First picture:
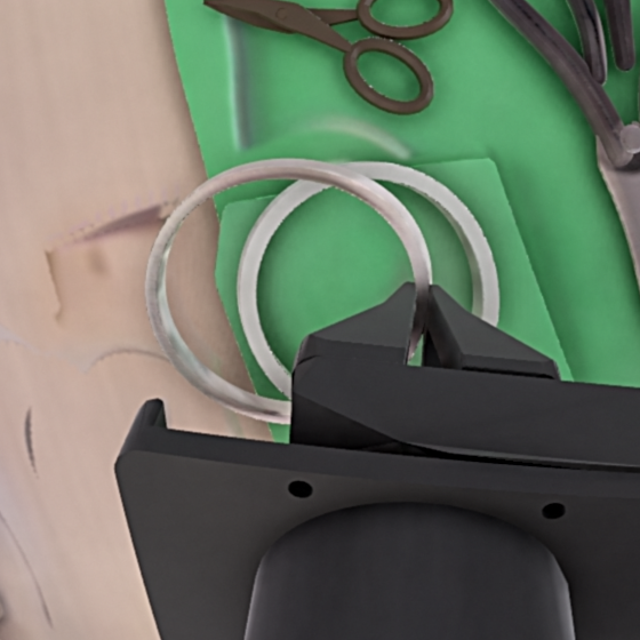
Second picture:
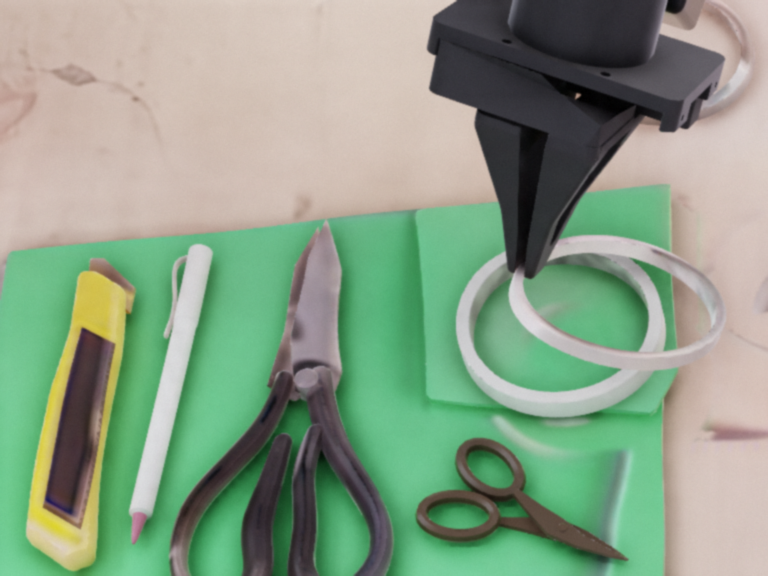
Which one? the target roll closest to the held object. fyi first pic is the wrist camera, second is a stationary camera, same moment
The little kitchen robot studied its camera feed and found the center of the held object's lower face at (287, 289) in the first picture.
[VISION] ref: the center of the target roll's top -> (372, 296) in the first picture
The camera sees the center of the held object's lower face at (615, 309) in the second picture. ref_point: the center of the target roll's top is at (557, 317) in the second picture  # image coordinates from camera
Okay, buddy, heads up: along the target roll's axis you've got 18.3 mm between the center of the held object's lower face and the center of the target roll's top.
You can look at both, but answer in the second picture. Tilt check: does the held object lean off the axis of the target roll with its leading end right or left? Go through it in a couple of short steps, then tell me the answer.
Leading end at (615, 309)
10 mm back along its center line: (620, 289)
If it were straight, that would be at (613, 293)
The difference has a component of 6.6 px right
At about 2.53 px/mm, that's 6.6 / 2.53 = 2.6 mm
Its rear end leans asin(2.6 / 10) = 15° that way, so its leading end points left
Answer: Left

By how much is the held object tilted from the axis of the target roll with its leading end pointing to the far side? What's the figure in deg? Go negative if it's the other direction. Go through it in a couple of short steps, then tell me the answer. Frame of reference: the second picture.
Leading end at (615, 309)
10 mm back along its center line: (620, 289)
If it were straight, that would be at (613, 293)
The difference has a component of 4.5 px to the far side
At about 1.93 px/mm, that's 4.5 / 1.93 = 2.3 mm
Its rear end leans asin(2.3 / 10) = 13° that way, so its leading end points to the near side
Answer: -13

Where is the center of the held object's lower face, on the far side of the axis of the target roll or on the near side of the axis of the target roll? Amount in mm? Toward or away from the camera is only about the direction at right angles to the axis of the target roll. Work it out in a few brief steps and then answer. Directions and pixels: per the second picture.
Leading end at (615, 309), target roll at (557, 317)
Gap along the axis ≈ 18.3 mm
Pushed straight on, it lands at (616, 337)
Its miss has a component of 24.7 px to the near side
Scale that way ≈ 1.9 px/mm
Offset = 24.7 / 1.9 = 13.0 mm
Answer: Near side, 13.0 mm
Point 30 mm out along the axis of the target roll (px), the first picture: (380, 306)
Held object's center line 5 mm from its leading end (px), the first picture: (284, 296)
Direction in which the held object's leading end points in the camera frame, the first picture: [-0.02, -0.42, 0.91]
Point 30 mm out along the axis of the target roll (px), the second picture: (552, 270)
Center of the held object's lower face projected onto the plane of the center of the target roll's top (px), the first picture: (289, 285)

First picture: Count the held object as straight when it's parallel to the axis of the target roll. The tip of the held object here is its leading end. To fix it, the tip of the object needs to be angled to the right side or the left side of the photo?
It needs to be angled to the left side.
